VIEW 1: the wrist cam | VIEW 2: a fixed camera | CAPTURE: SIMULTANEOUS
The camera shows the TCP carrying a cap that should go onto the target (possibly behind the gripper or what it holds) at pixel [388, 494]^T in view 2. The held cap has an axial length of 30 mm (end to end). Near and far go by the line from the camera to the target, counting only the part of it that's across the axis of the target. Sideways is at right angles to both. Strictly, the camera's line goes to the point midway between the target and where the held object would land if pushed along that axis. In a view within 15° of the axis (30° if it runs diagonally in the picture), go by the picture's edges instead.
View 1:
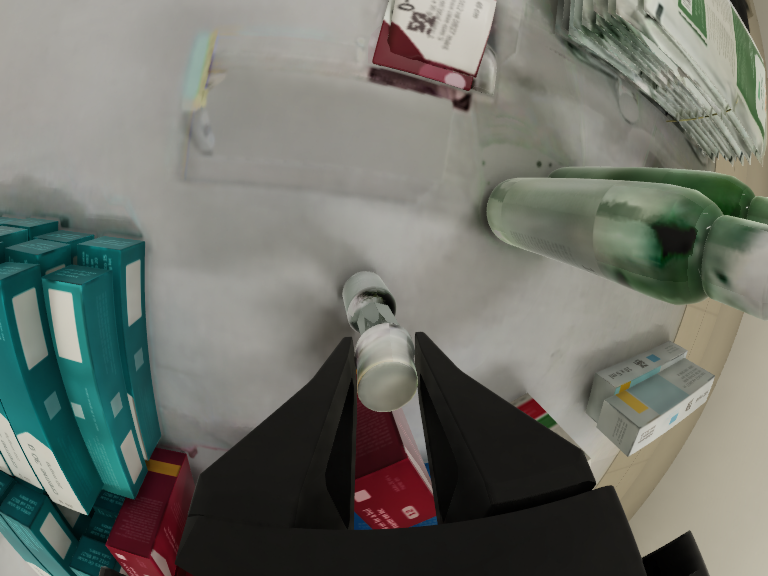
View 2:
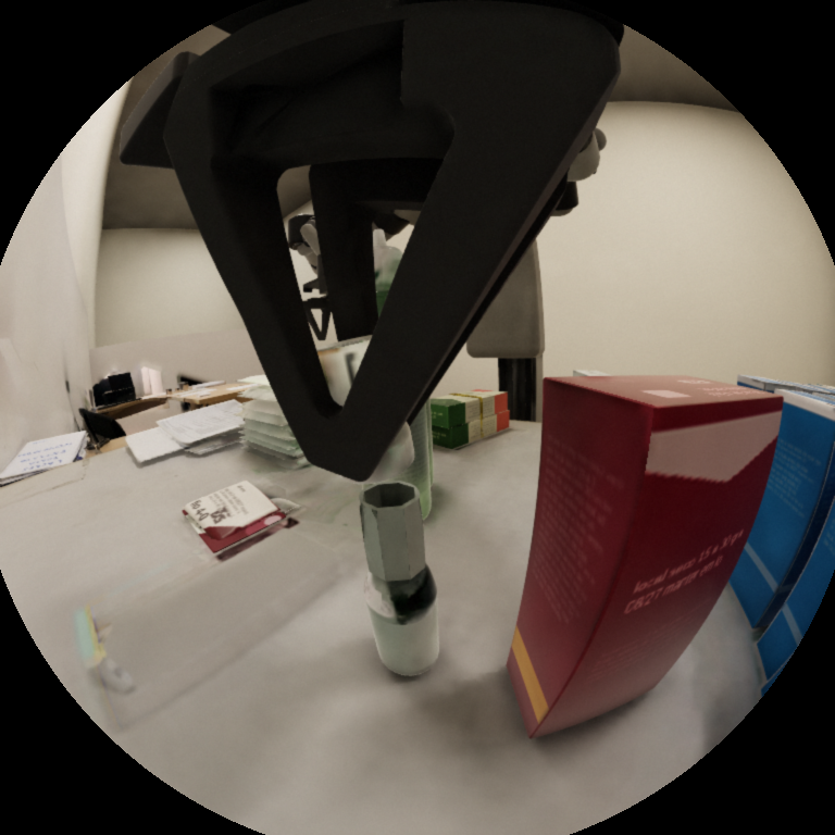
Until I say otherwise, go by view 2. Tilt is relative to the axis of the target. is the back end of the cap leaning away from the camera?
no
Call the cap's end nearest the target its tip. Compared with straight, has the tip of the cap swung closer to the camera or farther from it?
farther
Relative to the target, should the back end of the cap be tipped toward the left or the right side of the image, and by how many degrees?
Toward the right side, 7.5 degrees
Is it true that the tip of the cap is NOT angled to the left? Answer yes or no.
yes
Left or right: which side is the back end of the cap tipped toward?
Left
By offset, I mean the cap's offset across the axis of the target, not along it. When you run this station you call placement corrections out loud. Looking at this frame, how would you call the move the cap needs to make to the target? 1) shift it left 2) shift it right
2
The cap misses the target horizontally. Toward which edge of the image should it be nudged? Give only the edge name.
right
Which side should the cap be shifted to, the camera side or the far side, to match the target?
The far side, 1.2 mm.
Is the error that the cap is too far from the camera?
No
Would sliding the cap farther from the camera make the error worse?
No
